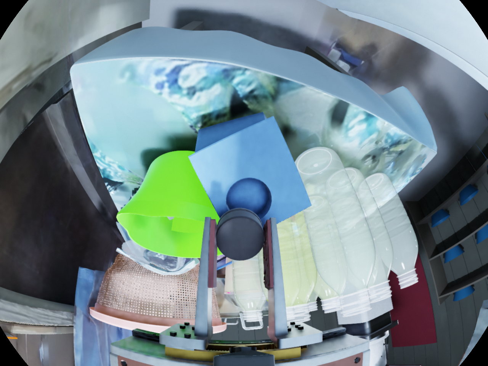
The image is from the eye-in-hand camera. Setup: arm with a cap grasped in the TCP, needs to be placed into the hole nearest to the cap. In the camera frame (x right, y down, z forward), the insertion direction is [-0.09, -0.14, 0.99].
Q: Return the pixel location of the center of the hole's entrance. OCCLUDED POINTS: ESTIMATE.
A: (249, 200)
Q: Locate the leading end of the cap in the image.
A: (239, 229)
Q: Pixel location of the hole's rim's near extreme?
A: (242, 178)
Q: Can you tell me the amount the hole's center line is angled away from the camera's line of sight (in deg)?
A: 15°
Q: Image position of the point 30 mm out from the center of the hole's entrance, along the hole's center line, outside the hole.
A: (255, 212)
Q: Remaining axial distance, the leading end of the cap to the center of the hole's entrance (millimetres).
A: Hard to tell when looking along the axis: probably 1 to 16 mm. A look from the side would help.
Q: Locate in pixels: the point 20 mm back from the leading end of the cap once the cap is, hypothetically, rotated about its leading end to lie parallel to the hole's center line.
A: (242, 240)
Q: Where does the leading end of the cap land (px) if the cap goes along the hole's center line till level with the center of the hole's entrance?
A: (239, 226)
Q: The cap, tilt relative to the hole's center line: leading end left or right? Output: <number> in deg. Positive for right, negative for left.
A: 3
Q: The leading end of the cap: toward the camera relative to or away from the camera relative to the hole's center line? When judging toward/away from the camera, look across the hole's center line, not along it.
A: away
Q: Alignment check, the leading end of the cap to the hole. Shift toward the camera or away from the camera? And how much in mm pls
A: toward, 17.4 mm
